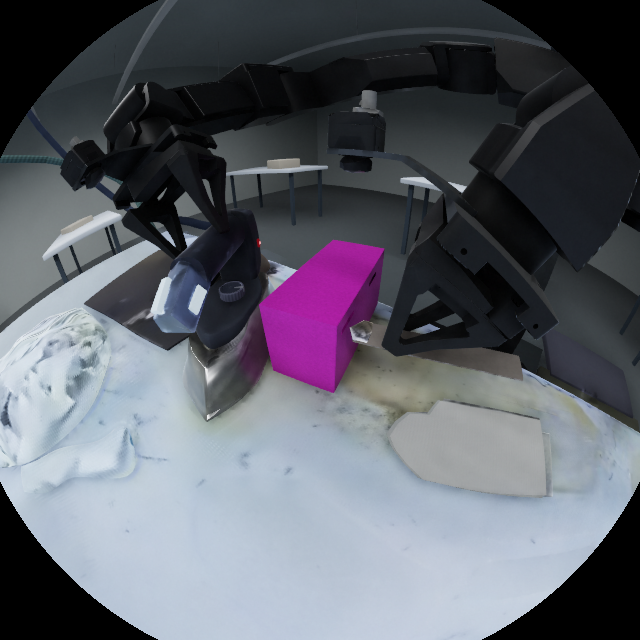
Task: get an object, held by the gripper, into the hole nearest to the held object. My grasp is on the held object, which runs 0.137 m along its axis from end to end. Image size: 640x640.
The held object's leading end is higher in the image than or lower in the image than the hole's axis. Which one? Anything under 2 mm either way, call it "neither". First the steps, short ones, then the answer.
Leading end at [349, 328], hole at [347, 321]
Gap along the axis ≈ 1.9 mm
Pushed straight in, it lands at [347, 327]
Its miss has a component of 6.2 px toward the bottom of the picture
Scale that way ≈ 1.32 px/mm
Offset = 6.2 / 1.32 = 4.7 mm
=> Lower
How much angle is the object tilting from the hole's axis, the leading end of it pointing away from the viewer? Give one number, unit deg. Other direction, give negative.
3
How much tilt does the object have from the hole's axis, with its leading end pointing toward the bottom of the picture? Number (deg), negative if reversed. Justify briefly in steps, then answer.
Leading end at [349, 328]
50 mm back along its center line: [414, 343]
If it were straight, that would be at [413, 346]
The difference has a component of 2.9 px toward the top of the picture
At about 1.38 px/mm, that's 2.9 / 1.38 = 2.1 mm
Its tail end leans asin(2.1 / 50) = 2° that way, so its leading end points toward the bottom of the picture
=> 2
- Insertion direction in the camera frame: [-0.91, -0.25, 0.34]
